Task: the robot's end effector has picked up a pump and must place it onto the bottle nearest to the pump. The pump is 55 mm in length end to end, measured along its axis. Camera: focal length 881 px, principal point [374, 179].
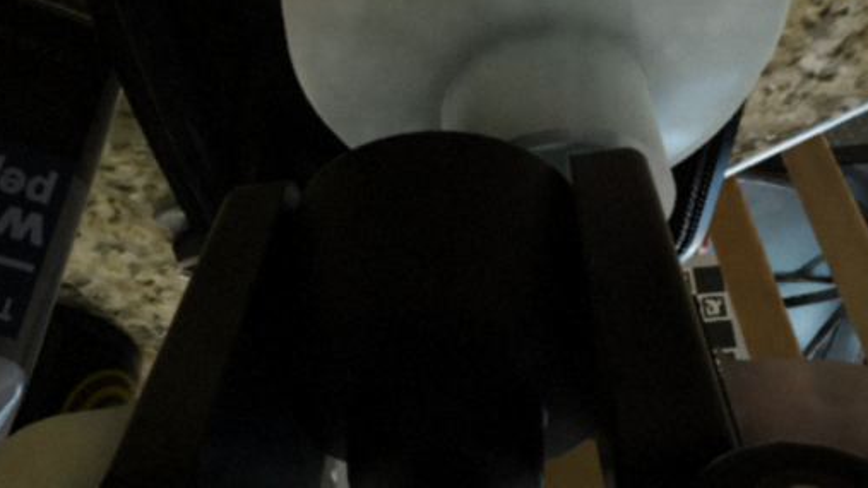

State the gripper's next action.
Move the pump 12.4 mm right and 7.1 mm away from the camera. Then slide it straight on.
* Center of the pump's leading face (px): [437, 230]
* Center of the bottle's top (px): [559, 210]
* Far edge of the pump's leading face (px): [451, 313]
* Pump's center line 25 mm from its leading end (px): [443, 478]
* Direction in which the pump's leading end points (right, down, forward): [0.03, -0.73, 0.69]
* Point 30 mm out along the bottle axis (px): [600, 483]
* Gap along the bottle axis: 7.3 mm
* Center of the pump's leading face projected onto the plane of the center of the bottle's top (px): [435, 175]
